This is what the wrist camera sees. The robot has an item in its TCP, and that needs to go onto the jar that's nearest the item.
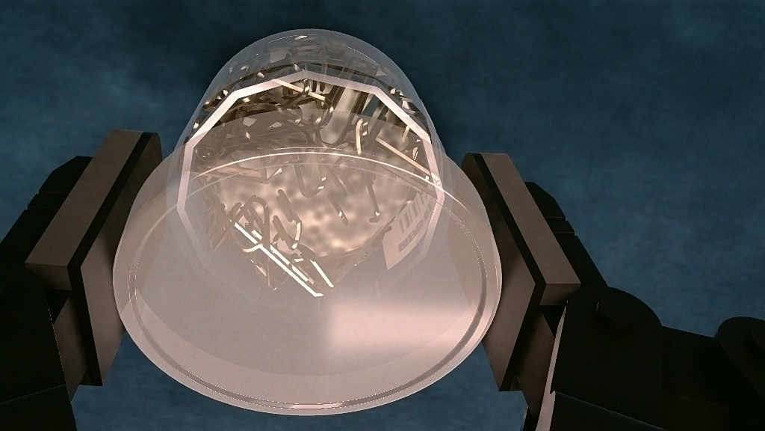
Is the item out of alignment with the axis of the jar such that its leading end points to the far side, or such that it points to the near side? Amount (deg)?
near side, 14°
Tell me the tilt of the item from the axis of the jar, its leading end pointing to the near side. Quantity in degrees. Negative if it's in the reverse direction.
14
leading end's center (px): (313, 265)
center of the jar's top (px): (312, 203)
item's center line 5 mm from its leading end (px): (312, 287)
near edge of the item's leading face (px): (314, 108)
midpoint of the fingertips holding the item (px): (313, 192)
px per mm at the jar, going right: 5.3
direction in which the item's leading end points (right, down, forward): [-0.07, -0.64, 0.77]
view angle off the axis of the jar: 24°
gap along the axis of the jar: 23.7 mm
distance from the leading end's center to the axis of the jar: 0.2 mm
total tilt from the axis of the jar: 14°
